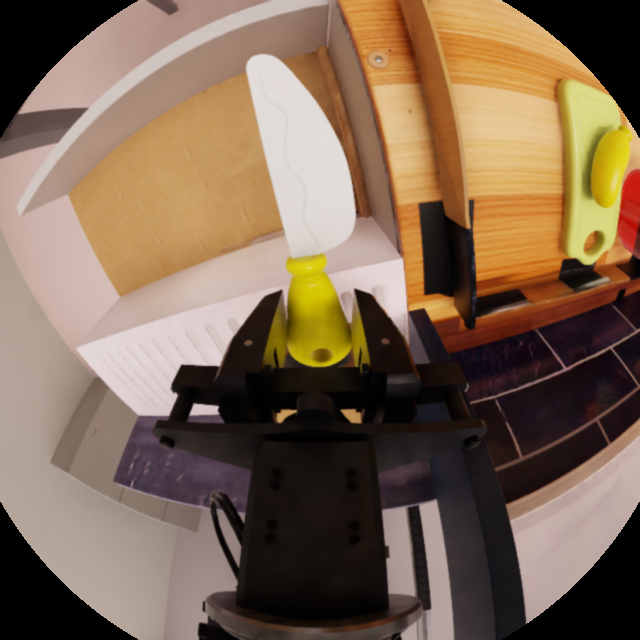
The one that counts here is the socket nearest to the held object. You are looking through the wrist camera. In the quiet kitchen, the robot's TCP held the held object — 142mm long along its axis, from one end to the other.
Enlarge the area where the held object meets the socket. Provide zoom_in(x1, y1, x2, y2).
zoom_in(130, 70, 480, 420)
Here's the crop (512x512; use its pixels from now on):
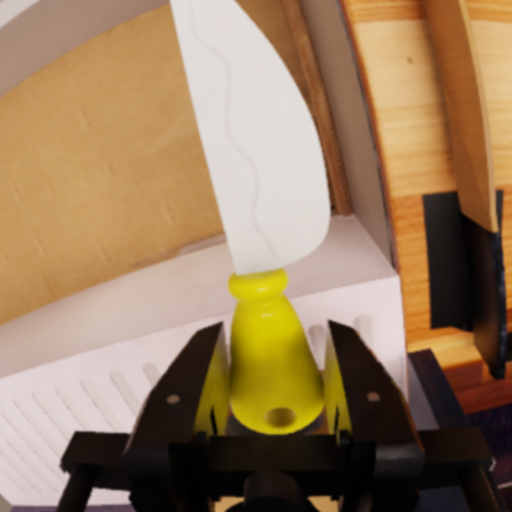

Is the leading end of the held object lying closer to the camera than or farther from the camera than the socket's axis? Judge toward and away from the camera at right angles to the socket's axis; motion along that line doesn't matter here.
Closer

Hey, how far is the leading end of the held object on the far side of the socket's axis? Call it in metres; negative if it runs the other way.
-0.006

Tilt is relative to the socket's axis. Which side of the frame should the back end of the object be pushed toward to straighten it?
Right

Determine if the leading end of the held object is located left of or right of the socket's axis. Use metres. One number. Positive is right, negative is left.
0.003

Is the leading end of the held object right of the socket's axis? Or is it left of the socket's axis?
Right

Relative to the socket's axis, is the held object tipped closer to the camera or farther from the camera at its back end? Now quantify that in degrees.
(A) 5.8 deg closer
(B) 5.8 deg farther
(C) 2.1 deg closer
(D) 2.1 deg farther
D

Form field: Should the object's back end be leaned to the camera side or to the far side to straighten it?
The back end should be leaned 2.1° to the camera side.
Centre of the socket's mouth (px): (273, 422)
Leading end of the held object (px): (282, 428)
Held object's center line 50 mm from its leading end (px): (263, 303)
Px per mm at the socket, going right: 2.6
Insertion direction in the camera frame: [0.05, 0.79, 0.61]
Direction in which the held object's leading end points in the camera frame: [0.11, 0.81, 0.58]
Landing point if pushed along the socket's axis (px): (282, 433)
